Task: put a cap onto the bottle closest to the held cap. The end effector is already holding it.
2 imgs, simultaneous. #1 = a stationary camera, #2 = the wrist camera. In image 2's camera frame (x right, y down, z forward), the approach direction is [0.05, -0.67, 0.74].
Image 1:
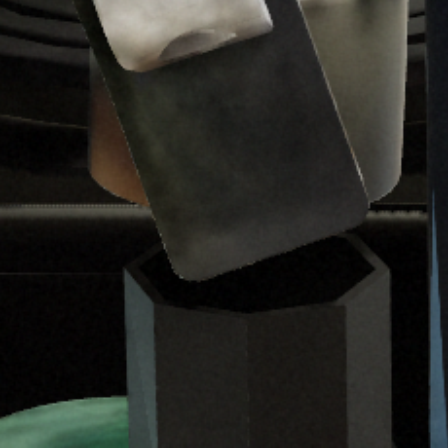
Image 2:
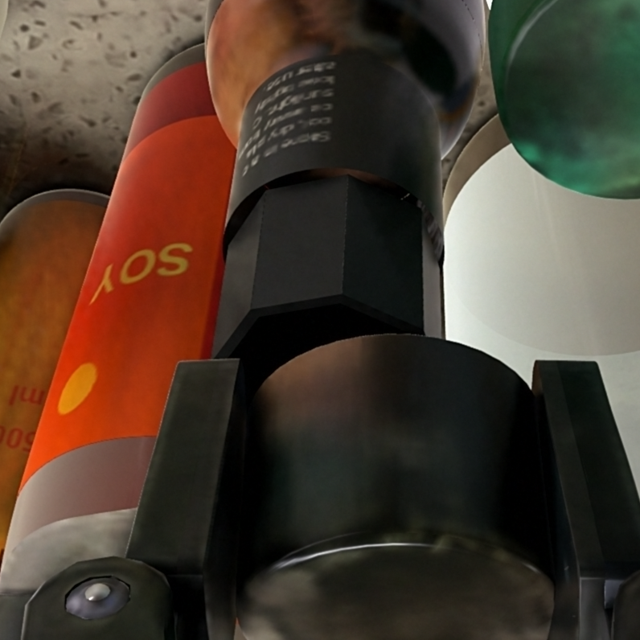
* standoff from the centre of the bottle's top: 7.9 mm
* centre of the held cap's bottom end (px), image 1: (243, 172)
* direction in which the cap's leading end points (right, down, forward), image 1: [-0.06, 0.95, 0.30]
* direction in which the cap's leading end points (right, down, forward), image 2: [0.03, -0.72, 0.69]
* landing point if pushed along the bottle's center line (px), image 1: (245, 241)
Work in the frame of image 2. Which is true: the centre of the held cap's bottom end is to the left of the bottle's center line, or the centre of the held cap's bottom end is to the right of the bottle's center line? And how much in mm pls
right, 8.0 mm
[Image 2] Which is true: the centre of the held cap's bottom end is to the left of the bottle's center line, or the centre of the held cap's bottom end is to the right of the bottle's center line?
right
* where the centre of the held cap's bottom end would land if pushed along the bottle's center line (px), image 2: (393, 374)
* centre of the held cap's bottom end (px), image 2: (392, 426)
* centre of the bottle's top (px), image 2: (326, 376)
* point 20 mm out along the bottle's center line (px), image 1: (251, 92)
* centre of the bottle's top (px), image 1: (254, 268)
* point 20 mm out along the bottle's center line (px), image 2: (318, 514)
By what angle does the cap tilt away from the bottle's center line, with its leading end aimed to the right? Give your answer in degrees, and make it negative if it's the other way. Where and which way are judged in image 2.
-1.3
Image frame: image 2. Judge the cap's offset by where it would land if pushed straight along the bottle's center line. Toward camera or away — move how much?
0.7 mm away from the camera.
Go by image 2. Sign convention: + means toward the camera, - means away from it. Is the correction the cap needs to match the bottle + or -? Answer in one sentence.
The correction is -.
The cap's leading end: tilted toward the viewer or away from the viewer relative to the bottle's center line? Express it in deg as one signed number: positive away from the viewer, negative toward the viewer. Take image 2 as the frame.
-3.9
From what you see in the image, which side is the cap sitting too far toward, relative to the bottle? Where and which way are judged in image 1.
The left
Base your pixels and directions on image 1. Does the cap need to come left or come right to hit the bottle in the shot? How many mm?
Right, 1.0 mm
